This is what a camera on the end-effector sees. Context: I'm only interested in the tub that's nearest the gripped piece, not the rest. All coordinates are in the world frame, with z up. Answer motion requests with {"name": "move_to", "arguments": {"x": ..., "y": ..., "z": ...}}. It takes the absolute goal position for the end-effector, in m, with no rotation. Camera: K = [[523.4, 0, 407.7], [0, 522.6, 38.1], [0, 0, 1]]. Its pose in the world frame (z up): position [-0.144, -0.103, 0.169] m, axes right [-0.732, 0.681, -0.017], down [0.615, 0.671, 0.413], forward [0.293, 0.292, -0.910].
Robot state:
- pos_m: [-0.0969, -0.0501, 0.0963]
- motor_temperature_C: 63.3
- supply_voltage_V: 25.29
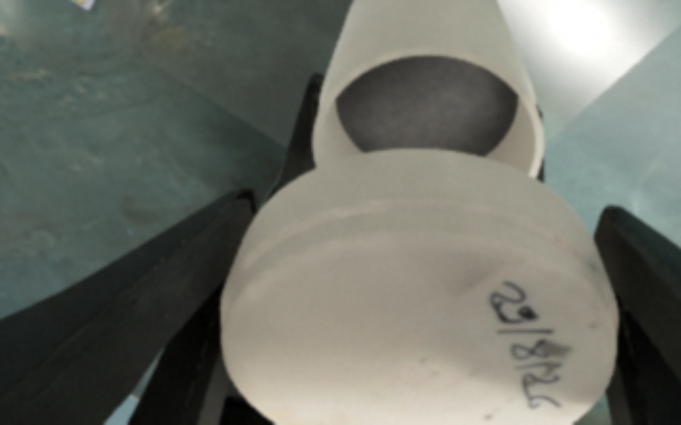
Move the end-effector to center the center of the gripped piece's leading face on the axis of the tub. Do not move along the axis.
{"name": "move_to", "arguments": {"x": -0.1016, "y": -0.0518, "z": 0.0963}}

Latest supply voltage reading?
25.29 V
